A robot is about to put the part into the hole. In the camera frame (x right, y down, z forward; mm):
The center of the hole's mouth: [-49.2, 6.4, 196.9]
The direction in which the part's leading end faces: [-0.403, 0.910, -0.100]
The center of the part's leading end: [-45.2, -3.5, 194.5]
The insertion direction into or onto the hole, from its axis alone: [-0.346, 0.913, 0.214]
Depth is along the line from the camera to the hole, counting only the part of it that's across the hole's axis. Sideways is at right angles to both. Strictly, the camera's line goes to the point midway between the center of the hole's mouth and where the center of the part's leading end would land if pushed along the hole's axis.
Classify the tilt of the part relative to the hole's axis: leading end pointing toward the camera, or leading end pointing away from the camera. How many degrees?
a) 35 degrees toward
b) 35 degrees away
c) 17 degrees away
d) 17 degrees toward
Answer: d
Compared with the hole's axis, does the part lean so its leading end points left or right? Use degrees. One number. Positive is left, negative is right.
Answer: 7
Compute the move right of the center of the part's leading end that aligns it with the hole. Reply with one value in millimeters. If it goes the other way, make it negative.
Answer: 0
